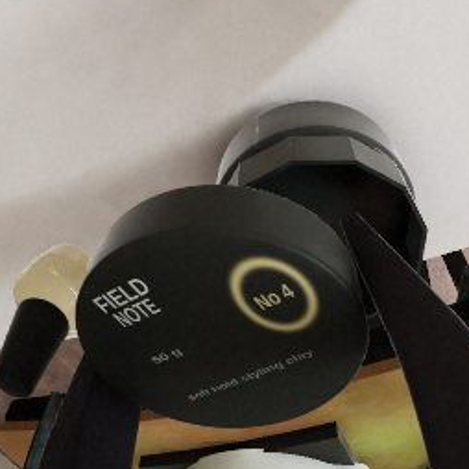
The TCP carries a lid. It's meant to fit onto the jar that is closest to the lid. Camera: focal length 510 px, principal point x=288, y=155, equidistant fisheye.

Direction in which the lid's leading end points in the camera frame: [-0.03, -0.45, 0.89]
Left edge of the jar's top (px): x=208, y=257
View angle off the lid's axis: 43 deg
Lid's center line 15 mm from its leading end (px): x=220, y=338
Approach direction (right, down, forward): [-0.03, -0.45, 0.89]
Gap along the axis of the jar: 17 mm
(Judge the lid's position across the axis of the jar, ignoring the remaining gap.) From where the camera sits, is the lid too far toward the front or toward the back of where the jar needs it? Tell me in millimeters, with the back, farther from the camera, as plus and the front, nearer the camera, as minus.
+1 mm
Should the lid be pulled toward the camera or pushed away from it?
pulled
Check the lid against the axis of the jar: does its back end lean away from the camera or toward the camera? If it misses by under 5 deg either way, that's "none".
none
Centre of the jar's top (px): x=319, y=256
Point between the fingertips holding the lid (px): x=234, y=273
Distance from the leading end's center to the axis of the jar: 27 mm
